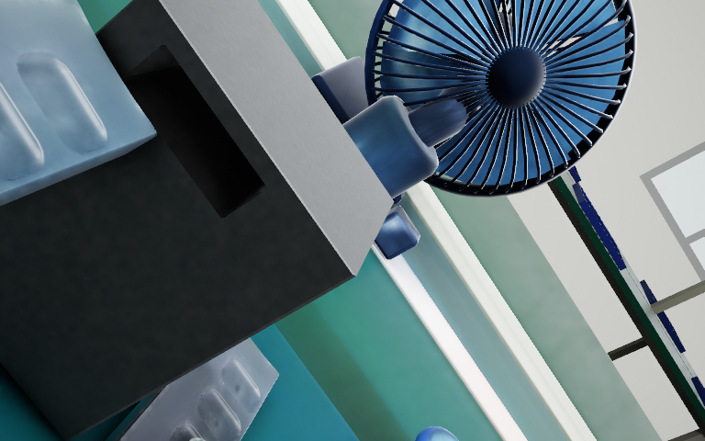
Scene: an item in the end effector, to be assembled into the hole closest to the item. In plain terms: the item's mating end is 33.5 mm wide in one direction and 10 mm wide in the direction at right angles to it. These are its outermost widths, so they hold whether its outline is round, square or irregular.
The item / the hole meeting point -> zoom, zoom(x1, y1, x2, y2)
zoom(0, 0, 390, 390)
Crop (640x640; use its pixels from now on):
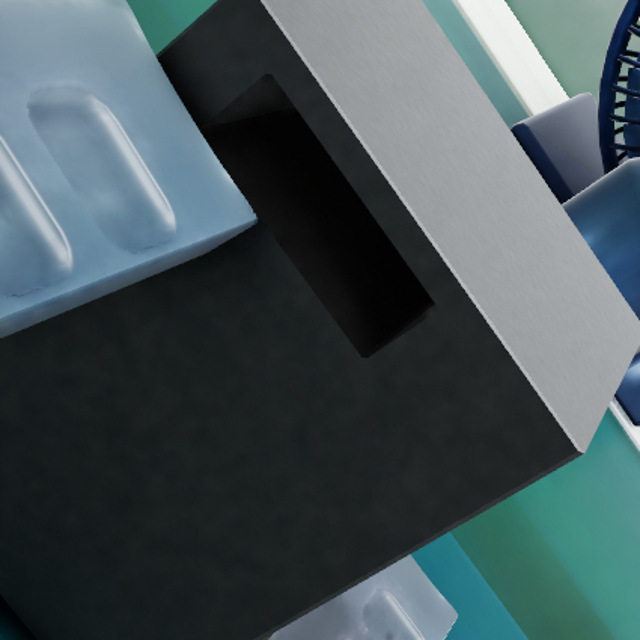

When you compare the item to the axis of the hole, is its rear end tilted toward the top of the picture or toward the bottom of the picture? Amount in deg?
1° up

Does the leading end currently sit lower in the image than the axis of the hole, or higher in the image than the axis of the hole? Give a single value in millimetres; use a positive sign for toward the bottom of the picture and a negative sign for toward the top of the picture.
-17.5

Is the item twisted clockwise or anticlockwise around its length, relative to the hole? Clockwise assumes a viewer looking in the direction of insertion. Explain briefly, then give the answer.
Across its leading end, its midline runs from (93, 10) to (233, 237)
Matched to the hole, that would run from (84, 17) to (242, 231)
So it's rolled about 6° clockwise
Answer: clockwise

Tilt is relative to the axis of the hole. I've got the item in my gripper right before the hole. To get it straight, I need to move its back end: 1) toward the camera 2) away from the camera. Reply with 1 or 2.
2

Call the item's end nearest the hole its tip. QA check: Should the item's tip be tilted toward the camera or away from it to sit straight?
The tip should be tilted 2° toward the camera.

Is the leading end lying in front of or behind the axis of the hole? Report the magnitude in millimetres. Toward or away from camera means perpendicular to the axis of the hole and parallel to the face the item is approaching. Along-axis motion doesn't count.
16.1 mm behind

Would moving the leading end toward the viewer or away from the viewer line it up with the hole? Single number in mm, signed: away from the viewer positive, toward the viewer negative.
-16.1
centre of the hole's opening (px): (318, 220)
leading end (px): (164, 126)
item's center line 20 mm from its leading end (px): (72, 143)
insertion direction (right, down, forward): [0.21, -0.32, 0.92]
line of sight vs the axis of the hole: 28°

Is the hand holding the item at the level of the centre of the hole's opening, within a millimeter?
yes
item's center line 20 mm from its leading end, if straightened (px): (66, 146)
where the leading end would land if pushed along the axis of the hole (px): (167, 125)
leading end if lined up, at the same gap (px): (316, 221)
